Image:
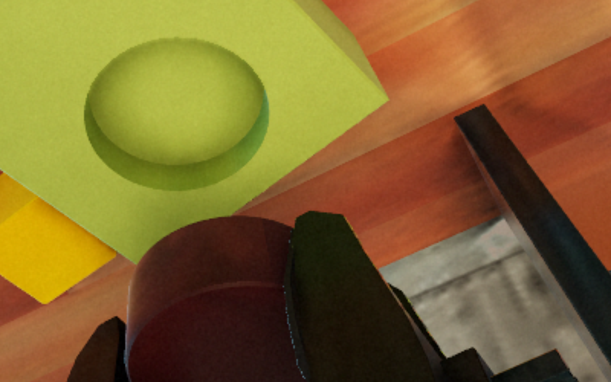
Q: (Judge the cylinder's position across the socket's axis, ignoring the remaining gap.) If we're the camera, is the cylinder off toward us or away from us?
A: away from us
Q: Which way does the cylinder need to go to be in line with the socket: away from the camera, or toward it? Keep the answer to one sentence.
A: It needs to go toward the camera.
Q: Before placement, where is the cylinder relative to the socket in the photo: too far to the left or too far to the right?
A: It's too far to the right.
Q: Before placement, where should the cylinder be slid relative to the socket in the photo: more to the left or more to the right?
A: It should be slid more to the left.
